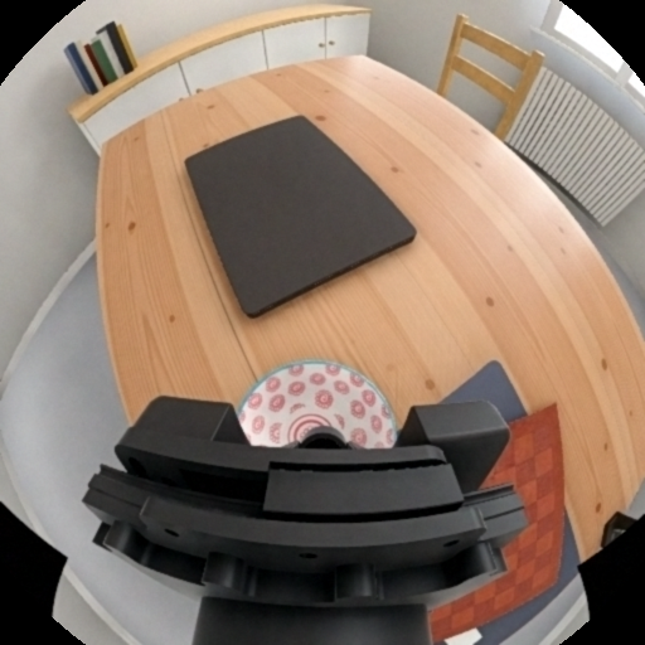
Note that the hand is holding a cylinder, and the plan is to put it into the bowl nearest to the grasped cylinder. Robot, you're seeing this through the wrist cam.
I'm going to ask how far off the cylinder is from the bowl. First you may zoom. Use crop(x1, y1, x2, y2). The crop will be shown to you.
crop(90, 320, 410, 640)
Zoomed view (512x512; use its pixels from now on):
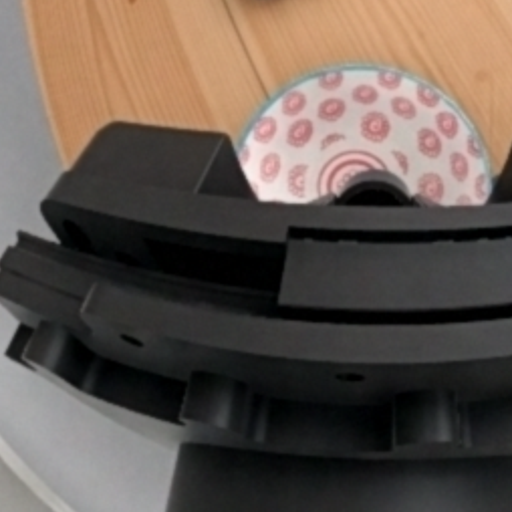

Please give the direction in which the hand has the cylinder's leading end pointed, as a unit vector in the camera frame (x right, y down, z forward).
[0.02, 0.20, 0.98]

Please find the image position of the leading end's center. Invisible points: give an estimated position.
(374, 203)

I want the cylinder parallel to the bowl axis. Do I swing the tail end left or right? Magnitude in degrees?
Unclear from this view: probably between 25 degrees left and 26 degrees right. I'd look again from closer, or from another side.

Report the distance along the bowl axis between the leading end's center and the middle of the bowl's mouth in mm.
Unclear from nearly end-on: probably 12 to 33 mm. A look from the side would help.

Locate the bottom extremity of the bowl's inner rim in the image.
(358, 314)

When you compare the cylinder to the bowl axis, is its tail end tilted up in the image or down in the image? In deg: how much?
Hard to tell from this view: probably between 30 degrees up and 23 degrees down. I'd look again from closer, or from another side.

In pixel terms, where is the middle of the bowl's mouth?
(358, 196)

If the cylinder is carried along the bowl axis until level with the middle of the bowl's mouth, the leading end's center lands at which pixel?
(375, 197)

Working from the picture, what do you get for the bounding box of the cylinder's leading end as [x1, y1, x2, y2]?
[338, 168, 411, 237]

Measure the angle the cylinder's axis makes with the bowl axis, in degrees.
7 degrees
